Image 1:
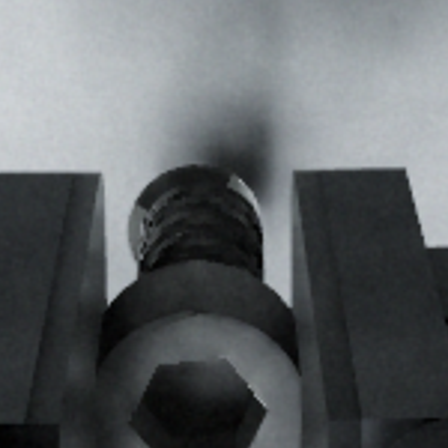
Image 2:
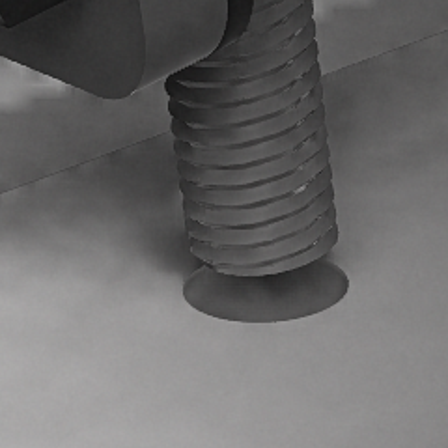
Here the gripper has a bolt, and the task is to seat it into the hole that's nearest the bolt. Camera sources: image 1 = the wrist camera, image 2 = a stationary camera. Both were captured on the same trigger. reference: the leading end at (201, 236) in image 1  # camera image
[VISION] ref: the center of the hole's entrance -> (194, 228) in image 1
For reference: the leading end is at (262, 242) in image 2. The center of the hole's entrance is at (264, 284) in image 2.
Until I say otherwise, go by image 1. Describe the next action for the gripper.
Swing the bolt's tail end 6° right and 3° away from the camera, pivoting on its leading end. Then slide it straight in.
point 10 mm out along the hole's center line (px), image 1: (211, 286)
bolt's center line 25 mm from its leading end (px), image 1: (197, 392)
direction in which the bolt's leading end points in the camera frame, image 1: [-0.01, -0.21, 0.98]
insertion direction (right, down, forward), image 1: [-0.13, -0.23, 0.97]
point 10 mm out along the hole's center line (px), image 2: (265, 127)
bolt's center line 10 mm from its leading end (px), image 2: (242, 88)
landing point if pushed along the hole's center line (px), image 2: (262, 281)
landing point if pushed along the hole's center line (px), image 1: (197, 222)

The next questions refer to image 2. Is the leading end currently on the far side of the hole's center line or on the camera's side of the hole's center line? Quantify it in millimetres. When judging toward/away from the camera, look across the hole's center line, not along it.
0 mm
